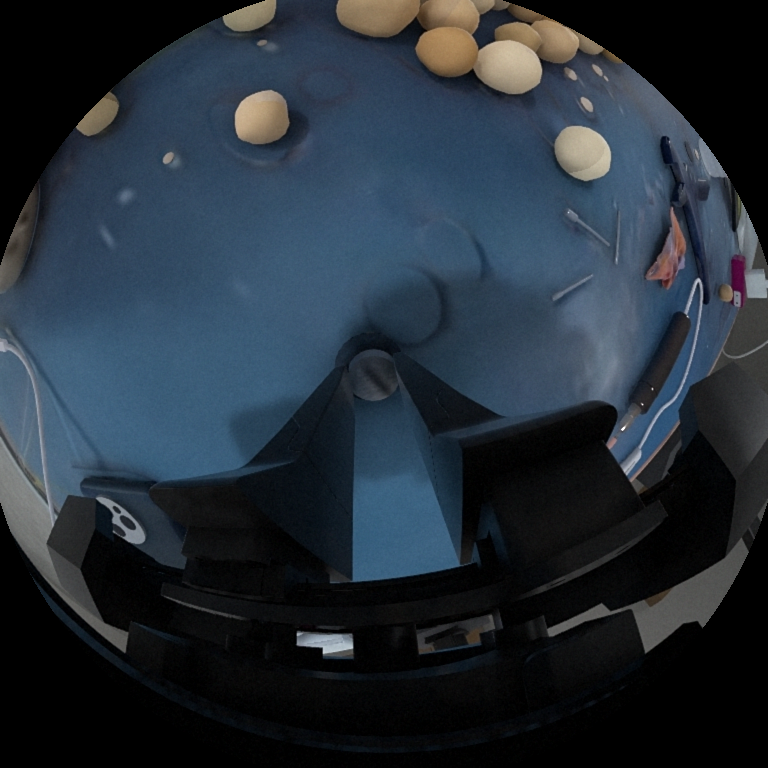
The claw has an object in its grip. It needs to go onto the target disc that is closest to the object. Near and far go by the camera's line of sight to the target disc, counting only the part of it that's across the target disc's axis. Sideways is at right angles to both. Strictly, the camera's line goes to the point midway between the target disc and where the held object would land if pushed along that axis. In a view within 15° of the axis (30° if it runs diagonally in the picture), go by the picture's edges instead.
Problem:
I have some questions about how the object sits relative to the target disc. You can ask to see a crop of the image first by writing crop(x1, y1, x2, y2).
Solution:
crop(290, 310, 430, 450)
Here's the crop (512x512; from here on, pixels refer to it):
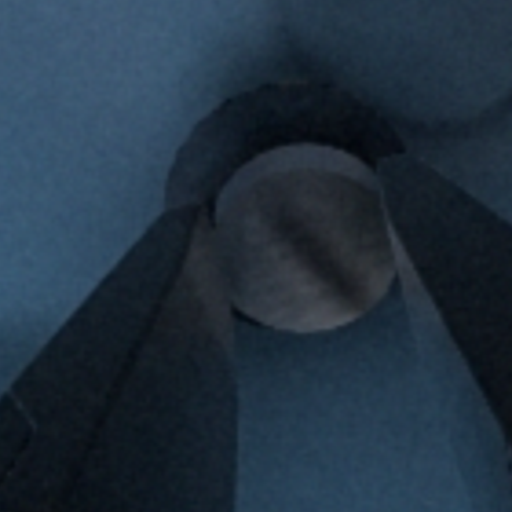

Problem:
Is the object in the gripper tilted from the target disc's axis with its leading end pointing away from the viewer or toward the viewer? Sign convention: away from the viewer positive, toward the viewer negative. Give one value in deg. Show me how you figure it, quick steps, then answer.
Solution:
Leading end at [304, 226]
10 mm back along its center line: [306, 274]
If it were straight, that would be at [319, 259]
The difference has a component of 9.0 px away from the viewer
At about 9.04 px/mm, that's 9.0 / 9.04 = 1.0 mm
Its back end leans asin(1.0 / 10) = 6° that way, so its leading end points toward the viewer
Final answer: -6
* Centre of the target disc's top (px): [293, 210]
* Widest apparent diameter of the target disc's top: 257 px
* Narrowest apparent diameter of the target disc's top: 240 px
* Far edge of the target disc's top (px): [342, 316]
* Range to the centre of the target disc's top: 11.7 cm
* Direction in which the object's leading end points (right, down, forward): [-0.06, -0.52, 0.85]
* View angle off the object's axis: 29°
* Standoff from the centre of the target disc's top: 5.7 mm
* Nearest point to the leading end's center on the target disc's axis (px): [300, 227]
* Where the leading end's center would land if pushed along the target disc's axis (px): [296, 210]
